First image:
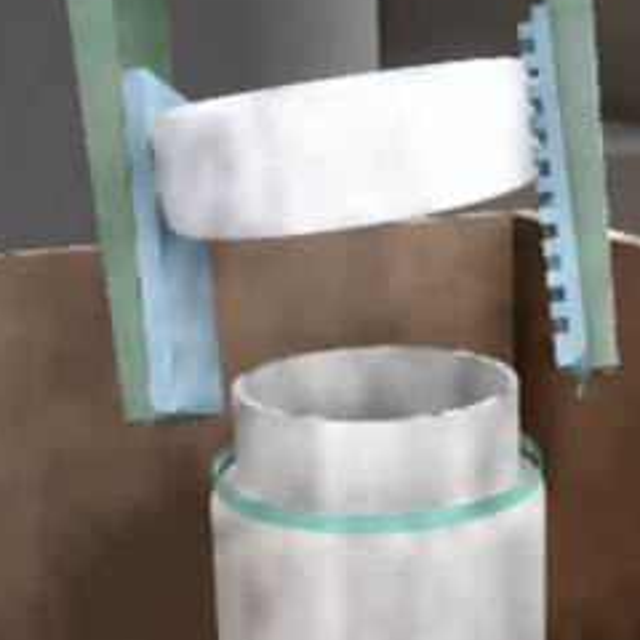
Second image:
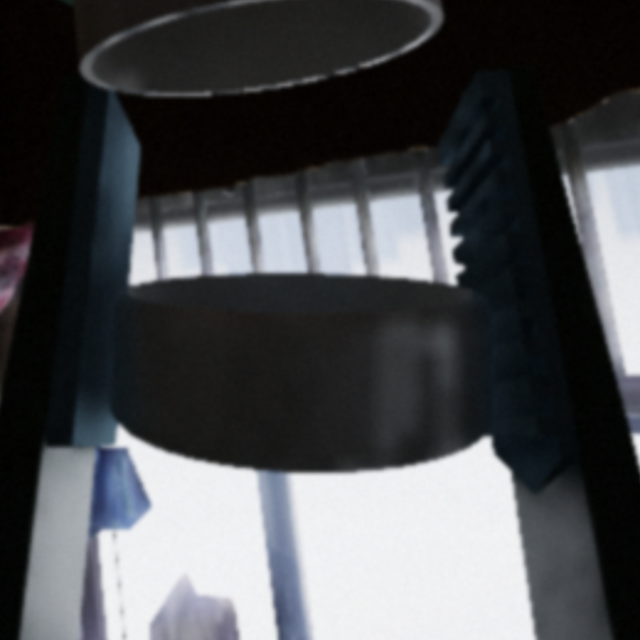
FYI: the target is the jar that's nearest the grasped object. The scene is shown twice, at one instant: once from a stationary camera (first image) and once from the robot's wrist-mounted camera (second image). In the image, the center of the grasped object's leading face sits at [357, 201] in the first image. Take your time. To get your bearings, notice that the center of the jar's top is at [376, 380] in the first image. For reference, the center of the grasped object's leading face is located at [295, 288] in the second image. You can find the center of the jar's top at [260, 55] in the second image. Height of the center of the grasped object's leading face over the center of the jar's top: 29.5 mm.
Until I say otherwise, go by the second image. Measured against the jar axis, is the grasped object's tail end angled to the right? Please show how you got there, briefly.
Leading end at [295, 288]
10 mm back along its center line: [296, 362]
If it were straight, that would be at [306, 362]
The difference has a component of 9.5 px to the left
At about 7.32 px/mm, that's 9.5 / 7.32 = 1.3 mm
Its tail end leans asin(1.3 / 10) = 7° that way, so its leading end points to the right
=> No
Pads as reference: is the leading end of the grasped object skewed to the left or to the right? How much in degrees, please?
0°
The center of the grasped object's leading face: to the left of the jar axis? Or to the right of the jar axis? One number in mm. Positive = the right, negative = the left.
0.3
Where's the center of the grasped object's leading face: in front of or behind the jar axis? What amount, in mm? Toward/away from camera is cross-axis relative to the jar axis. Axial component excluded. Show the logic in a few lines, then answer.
The second image: leading end at [295, 288], jar at [260, 55]
The first image: leading end at [357, 201], jar at [376, 380]
Let g be the gap along the axis, d the offset away from the second image's camera, and s the offset to the right in the second image
s ≈ 0.3 mm
In the second image it looks 32.6 mm out along the axis: 0.97 g + 0.24 d = 32.6
In the first image it looks 24.1 mm out along the axis: 0.96 g - 0.26 d - 0.03 s = 24.1
Solving: g = 29.6 mm, d = 16.4 mm
=> 16.4 mm behind
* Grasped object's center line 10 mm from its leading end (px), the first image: [345, 127]
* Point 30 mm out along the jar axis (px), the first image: [370, 181]
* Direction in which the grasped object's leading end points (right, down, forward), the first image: [0.14, 0.97, 0.22]
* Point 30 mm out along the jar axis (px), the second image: [296, 308]
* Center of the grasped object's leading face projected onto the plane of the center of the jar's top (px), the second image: [266, 82]
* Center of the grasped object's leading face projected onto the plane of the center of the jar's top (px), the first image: [364, 411]
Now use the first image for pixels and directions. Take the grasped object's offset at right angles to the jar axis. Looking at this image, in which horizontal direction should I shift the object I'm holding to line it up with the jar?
To the right.
